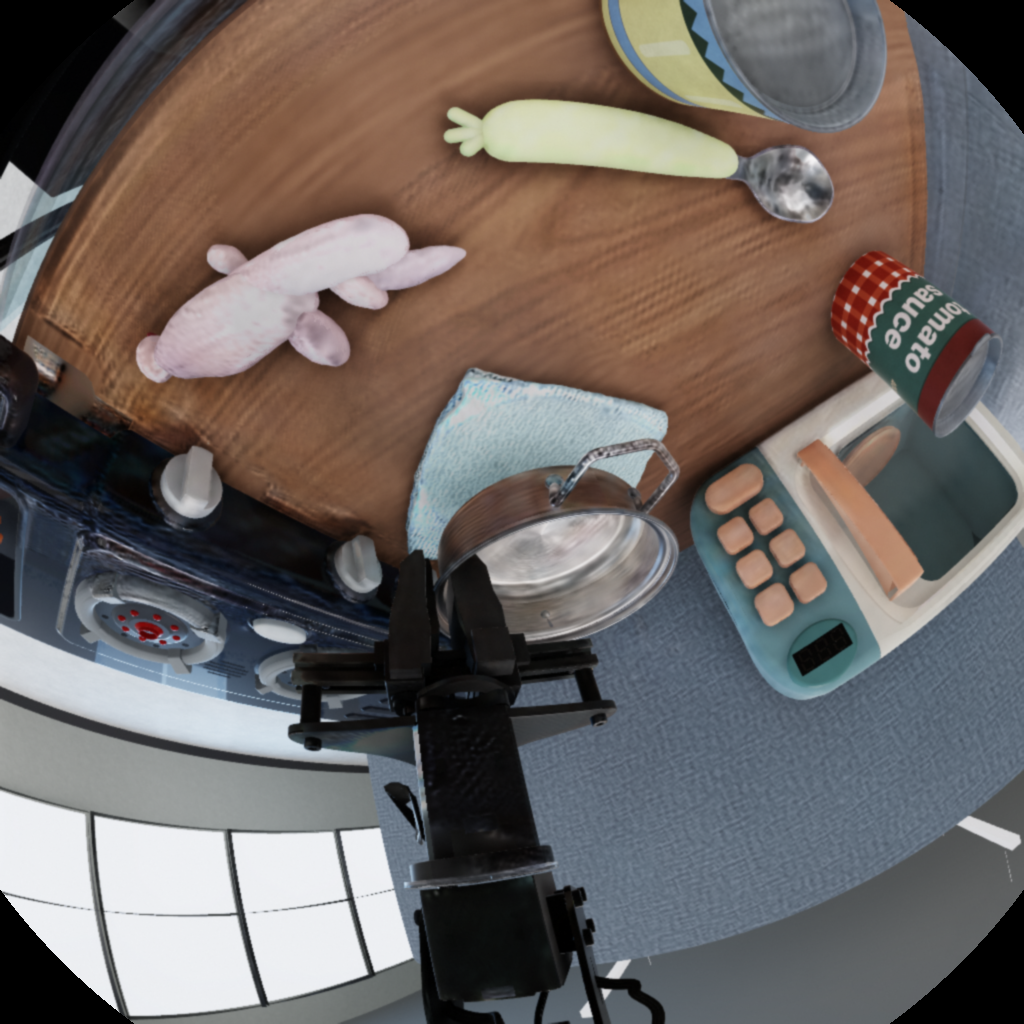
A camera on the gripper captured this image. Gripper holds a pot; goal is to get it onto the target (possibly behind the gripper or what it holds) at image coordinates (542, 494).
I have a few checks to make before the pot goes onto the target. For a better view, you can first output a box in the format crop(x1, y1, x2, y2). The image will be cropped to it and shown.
crop(300, 190, 830, 720)
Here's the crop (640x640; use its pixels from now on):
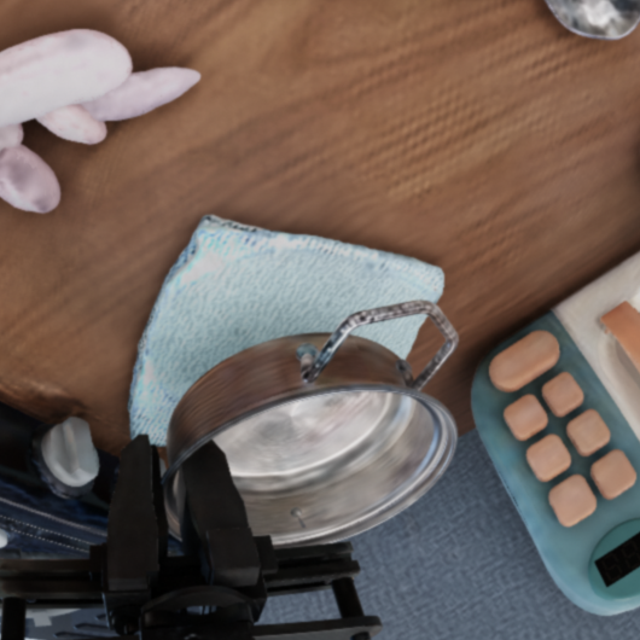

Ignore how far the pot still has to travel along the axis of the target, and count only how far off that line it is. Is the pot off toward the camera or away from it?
toward

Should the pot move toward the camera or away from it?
away

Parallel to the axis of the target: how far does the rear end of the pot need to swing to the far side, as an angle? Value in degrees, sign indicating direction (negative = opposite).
2

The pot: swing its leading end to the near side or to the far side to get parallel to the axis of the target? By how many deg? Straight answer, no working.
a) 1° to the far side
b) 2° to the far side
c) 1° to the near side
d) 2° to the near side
d

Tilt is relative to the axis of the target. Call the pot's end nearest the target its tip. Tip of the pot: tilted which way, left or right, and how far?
3° to the right

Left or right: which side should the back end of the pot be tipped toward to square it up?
Right

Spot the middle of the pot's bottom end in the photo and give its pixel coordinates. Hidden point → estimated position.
x=290, y=415

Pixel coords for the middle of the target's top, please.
x=292, y=367

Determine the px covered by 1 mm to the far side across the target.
1.5

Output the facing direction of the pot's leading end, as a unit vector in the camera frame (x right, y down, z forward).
[-0.19, -0.75, 0.63]

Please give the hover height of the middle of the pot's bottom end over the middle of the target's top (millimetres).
33.1

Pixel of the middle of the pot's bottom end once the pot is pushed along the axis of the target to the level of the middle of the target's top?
x=266, y=349

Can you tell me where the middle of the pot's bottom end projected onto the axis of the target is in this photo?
x=317, y=429
